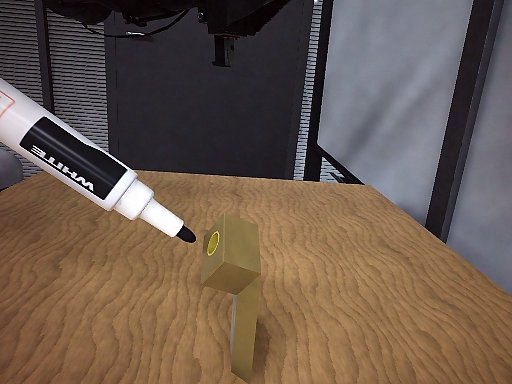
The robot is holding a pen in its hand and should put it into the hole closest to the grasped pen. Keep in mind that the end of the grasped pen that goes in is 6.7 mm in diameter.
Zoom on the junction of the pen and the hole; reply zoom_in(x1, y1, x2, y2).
zoom_in(90, 140, 260, 310)
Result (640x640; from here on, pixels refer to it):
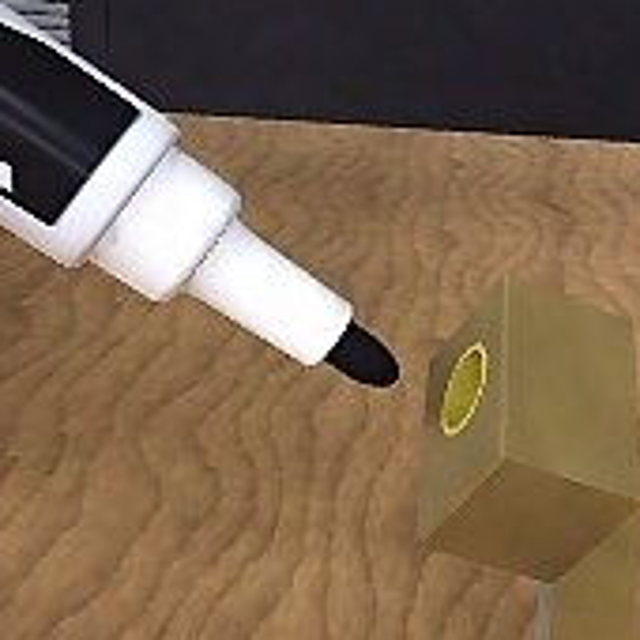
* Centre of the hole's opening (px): (463, 389)
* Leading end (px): (396, 380)
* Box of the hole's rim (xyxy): [445, 350, 483, 428]
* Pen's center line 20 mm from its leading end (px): (206, 251)
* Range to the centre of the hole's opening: 12.9 cm
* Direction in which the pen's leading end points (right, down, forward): [0.77, 0.58, 0.27]
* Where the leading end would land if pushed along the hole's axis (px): (468, 404)
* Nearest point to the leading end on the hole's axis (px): (393, 364)
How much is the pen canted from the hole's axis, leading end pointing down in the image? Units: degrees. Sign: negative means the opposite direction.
15
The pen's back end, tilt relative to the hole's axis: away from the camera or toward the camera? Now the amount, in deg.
5° away
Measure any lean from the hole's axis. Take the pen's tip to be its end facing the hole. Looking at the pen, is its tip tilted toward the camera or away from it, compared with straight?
toward
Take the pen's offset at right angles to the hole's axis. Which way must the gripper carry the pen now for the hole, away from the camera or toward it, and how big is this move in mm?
Away from the camera, 2 mm.
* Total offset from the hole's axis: 3 mm
